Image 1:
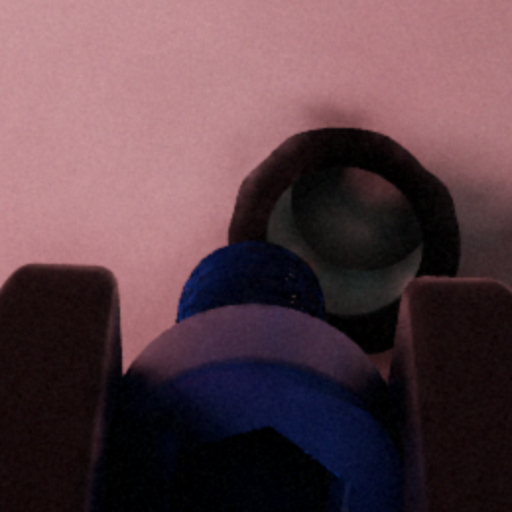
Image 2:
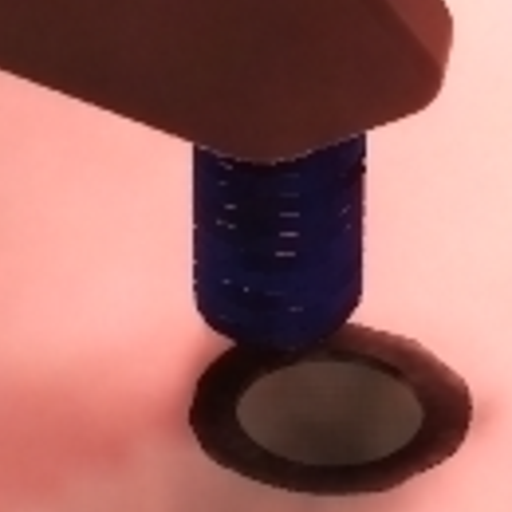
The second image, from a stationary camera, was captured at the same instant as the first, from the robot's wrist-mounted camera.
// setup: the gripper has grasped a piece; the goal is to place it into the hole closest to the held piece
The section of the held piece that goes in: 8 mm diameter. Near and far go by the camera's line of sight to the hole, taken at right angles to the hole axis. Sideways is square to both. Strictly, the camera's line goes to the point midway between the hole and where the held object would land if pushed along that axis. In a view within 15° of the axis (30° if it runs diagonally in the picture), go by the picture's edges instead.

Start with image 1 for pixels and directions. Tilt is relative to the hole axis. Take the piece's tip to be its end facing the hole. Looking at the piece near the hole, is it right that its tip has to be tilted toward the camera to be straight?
Yes

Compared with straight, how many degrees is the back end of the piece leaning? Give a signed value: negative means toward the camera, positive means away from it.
-5°

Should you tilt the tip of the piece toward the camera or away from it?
toward

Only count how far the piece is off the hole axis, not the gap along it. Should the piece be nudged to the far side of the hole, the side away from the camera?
No

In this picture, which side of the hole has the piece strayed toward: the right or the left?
It has strayed toward the left.

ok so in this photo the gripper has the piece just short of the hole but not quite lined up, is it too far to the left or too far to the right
too far to the left

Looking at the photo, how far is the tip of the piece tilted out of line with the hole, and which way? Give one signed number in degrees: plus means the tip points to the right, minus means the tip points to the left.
-9°

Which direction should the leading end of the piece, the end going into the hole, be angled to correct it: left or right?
right
